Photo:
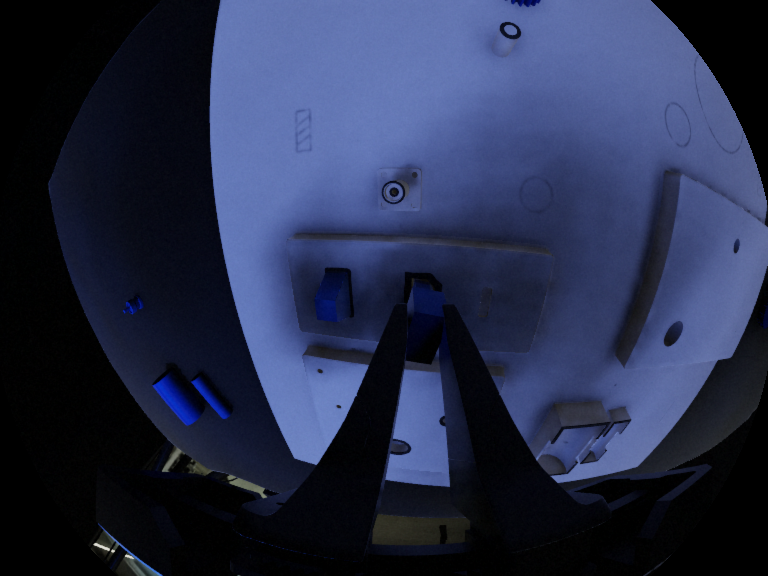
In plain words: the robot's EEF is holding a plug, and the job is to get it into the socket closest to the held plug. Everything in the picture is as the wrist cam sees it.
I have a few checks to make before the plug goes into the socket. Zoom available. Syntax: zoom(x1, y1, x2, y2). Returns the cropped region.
zoom(360, 270, 460, 370)
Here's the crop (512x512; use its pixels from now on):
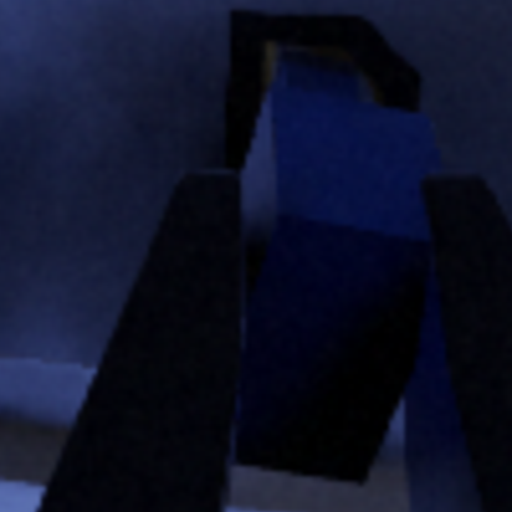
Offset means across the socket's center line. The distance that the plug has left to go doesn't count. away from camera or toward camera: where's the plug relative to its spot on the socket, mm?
toward camera, 1.5 mm
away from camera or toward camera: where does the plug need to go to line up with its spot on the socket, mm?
away from camera, 1.5 mm
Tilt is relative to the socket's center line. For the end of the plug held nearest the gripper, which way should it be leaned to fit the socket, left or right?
left
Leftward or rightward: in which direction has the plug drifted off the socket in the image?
Leftward
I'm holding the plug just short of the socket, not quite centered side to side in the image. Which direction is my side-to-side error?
Leftward.
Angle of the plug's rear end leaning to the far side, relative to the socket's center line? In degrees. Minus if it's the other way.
3
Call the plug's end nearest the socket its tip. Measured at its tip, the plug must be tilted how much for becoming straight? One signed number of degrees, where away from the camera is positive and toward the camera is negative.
+3°
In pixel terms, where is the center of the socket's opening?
(315, 151)
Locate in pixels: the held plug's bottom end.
(302, 147)
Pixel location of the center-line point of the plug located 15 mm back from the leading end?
(314, 255)
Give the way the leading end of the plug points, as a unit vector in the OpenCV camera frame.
[0.05, -0.49, 0.87]
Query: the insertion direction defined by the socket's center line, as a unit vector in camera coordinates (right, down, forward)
[0.19, -0.42, 0.89]
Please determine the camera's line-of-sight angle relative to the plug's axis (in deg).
32 deg
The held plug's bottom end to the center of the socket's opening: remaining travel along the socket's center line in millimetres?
2.7 mm
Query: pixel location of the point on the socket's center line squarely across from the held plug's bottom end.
(313, 165)
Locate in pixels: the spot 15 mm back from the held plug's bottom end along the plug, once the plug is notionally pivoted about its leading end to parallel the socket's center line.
(286, 241)
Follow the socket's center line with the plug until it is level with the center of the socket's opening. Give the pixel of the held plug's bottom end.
(305, 132)
